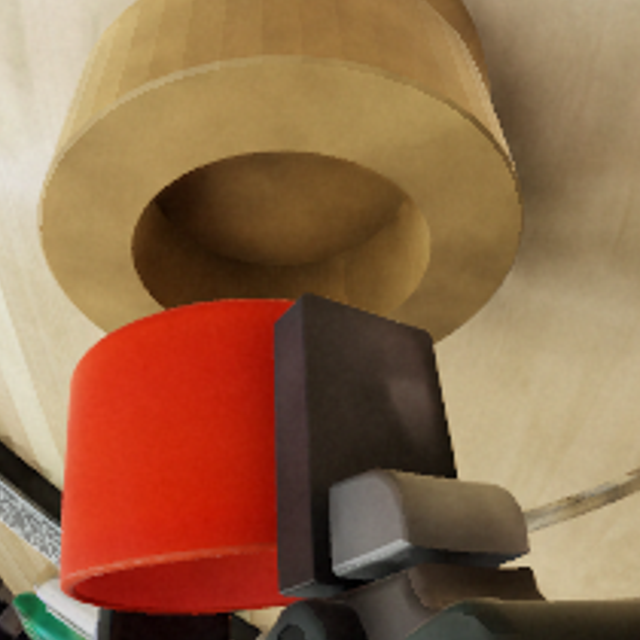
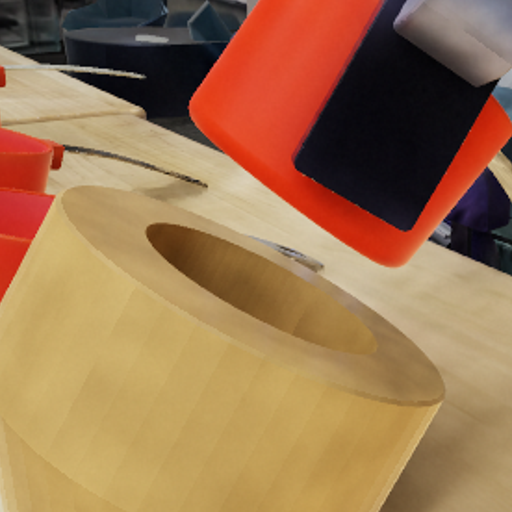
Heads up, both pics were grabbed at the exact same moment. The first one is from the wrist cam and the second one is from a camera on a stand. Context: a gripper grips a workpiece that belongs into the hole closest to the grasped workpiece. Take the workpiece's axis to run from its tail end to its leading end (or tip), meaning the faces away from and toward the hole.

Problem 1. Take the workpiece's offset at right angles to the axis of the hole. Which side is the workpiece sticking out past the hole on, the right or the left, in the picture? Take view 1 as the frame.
left

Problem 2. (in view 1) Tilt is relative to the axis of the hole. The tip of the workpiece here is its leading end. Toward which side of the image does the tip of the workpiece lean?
Left

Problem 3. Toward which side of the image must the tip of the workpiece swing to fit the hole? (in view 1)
Right

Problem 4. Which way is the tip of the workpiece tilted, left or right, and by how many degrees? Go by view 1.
Left, 8 degrees

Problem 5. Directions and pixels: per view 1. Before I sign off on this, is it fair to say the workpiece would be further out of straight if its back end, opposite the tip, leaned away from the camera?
Yes

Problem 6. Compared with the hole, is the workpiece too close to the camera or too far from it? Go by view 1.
Too far

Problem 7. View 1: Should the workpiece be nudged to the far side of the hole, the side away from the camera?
No

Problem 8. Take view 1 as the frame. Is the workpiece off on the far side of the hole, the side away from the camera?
Yes
